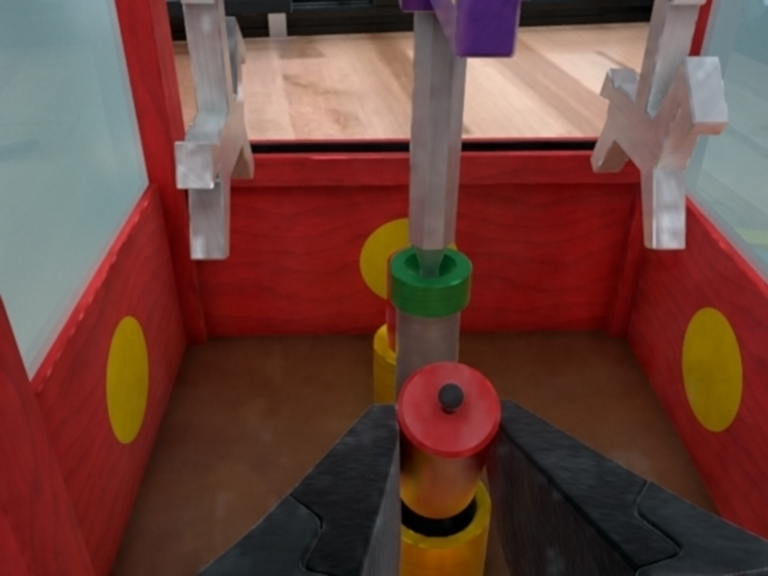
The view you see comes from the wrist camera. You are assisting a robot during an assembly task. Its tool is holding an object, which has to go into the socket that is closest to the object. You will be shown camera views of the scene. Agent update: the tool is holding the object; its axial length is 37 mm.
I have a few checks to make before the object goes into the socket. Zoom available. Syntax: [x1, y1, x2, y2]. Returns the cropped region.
[290, 186, 680, 576]
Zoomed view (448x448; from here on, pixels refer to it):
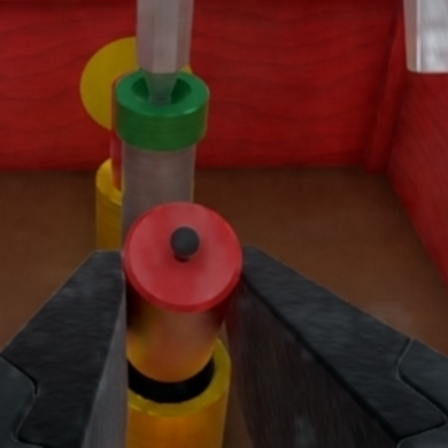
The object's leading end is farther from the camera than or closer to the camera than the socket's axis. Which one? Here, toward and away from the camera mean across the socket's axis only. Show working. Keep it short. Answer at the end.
Lower end at (167, 335), socket at (166, 361)
Gap along the axis ≈ 6.4 mm
Pushed straight in, it lands at (166, 364)
Its miss has a component of 3.1 px closer to the camera
Scale that way ≈ 5.05 px/mm
Offset = 3.1 / 5.05 = 0.6 mm
Final answer: Closer
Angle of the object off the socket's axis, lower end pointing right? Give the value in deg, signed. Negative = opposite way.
-2
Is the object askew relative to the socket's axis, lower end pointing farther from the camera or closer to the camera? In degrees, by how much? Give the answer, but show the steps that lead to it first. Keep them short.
If it were straight, the object would be seen about 43° from end-on
It's seen about 17° from end-on
Its top leans 43 - 17 = 26° closer to the camera, so its lower end points farther from the camera
Final answer: 26 deg farther
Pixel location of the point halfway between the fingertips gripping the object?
(171, 288)
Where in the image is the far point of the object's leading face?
(171, 291)
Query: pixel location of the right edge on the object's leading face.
(214, 340)
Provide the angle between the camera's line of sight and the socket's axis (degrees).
41
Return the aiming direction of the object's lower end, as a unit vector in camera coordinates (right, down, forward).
[0.01, 0.53, 0.85]
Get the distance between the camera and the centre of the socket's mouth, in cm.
13.4 cm
